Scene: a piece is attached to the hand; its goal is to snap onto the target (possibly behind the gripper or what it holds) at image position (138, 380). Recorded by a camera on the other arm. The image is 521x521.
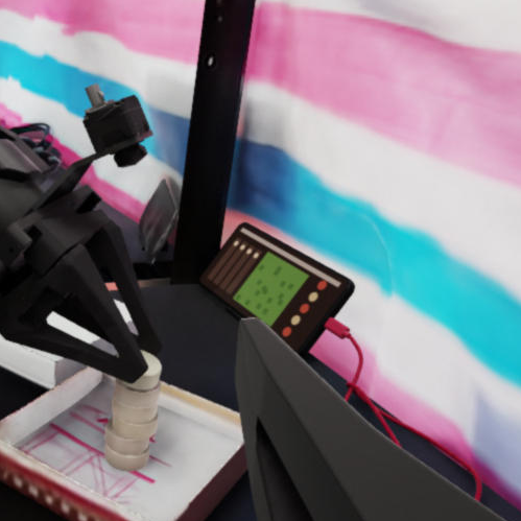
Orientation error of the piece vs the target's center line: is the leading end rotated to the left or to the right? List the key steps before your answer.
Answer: Leading end at [135, 376]
10 mm back along its center line: [139, 361]
If it were straight, that would be at [136, 360]
The difference has a component of 2.8 px to the right
At about 1.77 px/mm, that's 2.8 / 1.77 = 1.6 mm
Its back end leans asin(1.6 / 10) = 9° that way, so its leading end points to the left
Answer: Left
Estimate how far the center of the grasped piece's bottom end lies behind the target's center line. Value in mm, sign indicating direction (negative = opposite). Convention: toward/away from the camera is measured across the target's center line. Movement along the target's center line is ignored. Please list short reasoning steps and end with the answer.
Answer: Leading end at [135, 376], target at [138, 380]
Gap along the axis ≈ 6.0 mm
Pushed straight on, it lands at [134, 385]
Its miss has a component of 6.2 px toward the viewer
Scale that way ≈ 0.89 px/mm
Offset = 6.2 / 0.89 = 7.0 mm
Answer: -7.0
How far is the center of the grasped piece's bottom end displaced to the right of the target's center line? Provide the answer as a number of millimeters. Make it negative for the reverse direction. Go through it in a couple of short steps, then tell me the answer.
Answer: Leading end at [135, 376], target at [138, 380]
Gap along the axis ≈ 6.0 mm
Pushed straight on, it lands at [134, 385]
Its miss has a component of 3.6 px to the left
Scale that way ≈ 1.74 px/mm
Offset = 3.6 / 1.74 = 2.1 mm
Answer: -2.1
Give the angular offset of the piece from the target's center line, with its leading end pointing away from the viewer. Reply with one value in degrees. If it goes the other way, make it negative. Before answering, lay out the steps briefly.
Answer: Leading end at [135, 376]
10 mm back along its center line: [139, 361]
If it were straight, that would be at [136, 360]
The difference has a component of 0.4 px toward the viewer
At about 0.85 px/mm, that's 0.4 / 0.85 = 0.5 mm
Its back end leans asin(0.5 / 10) = 3° that way, so its leading end points away from the viewer
Answer: 3
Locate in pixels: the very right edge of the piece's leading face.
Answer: [157, 382]
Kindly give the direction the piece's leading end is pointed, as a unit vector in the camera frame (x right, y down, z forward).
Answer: [-0.23, 0.91, 0.33]
